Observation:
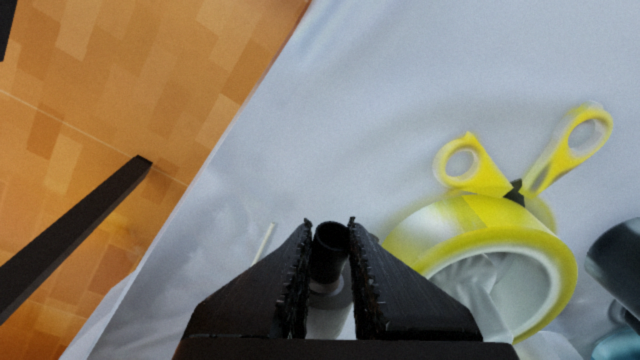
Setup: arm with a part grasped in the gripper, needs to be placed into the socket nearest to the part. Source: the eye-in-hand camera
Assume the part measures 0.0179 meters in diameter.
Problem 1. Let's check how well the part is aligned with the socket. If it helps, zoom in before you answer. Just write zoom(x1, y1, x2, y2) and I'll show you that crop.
zoom(250, 210, 360, 320)
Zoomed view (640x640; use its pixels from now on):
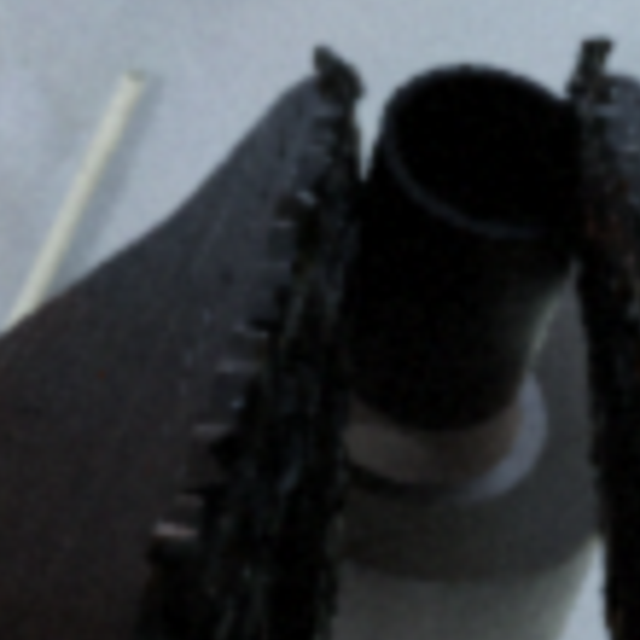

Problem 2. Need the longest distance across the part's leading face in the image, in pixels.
212 px

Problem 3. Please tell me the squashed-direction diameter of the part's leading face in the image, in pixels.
168 px

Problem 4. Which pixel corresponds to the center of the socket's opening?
[410, 390]

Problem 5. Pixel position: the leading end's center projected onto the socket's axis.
[419, 361]

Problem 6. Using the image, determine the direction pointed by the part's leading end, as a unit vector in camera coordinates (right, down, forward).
[-0.21, 0.79, 0.57]

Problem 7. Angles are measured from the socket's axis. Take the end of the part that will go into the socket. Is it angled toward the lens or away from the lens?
Away from the lens

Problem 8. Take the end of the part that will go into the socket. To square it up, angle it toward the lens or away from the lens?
Toward the lens

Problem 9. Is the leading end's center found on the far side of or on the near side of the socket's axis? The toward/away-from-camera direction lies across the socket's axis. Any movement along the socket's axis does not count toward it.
Far side

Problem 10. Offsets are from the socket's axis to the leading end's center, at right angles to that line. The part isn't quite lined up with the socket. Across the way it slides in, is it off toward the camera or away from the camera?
away

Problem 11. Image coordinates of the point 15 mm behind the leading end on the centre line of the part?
[463, 232]

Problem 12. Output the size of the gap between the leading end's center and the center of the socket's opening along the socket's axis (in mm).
3 mm

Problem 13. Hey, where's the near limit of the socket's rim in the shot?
[383, 476]

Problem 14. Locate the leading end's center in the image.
[423, 348]

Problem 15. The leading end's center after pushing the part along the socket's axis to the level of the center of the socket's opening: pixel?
[414, 376]

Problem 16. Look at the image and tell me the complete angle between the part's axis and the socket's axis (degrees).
8°
